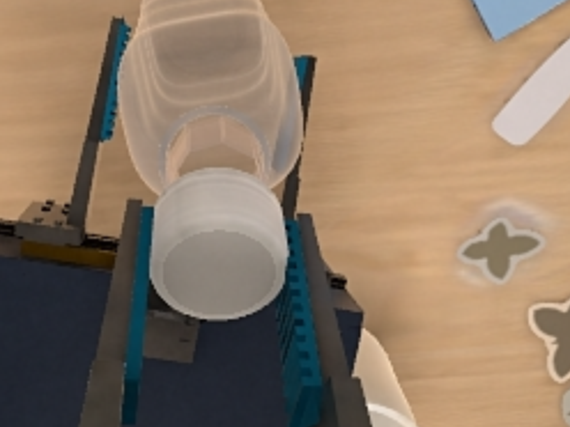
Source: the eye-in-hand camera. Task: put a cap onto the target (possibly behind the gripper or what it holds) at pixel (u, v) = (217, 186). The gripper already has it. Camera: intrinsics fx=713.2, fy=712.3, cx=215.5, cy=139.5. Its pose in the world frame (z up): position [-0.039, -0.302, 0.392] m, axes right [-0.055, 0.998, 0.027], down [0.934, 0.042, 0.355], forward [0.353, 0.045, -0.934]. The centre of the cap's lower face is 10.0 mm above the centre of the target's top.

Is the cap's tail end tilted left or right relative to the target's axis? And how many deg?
1° left

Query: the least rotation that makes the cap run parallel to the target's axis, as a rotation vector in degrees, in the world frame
[0, -11, 0]

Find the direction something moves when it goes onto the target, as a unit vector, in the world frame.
[0.00, 0.00, -1.00]

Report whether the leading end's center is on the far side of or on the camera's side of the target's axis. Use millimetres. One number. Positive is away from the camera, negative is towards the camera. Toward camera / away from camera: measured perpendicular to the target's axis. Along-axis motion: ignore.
3.4

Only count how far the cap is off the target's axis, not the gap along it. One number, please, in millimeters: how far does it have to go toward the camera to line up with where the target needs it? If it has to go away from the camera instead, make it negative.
+3.4 mm

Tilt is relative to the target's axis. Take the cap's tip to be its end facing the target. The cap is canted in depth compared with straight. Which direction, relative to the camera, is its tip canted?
Toward the camera

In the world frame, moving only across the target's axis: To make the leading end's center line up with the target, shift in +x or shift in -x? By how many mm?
3.5 mm -x

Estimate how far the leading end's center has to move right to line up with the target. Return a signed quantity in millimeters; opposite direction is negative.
0.6
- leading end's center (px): x=216, y=215
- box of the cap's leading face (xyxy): [154, 164, 278, 262]
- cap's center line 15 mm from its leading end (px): x=218, y=254
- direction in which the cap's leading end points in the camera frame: [-0.02, -0.53, 0.85]
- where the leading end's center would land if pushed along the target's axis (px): x=215, y=198
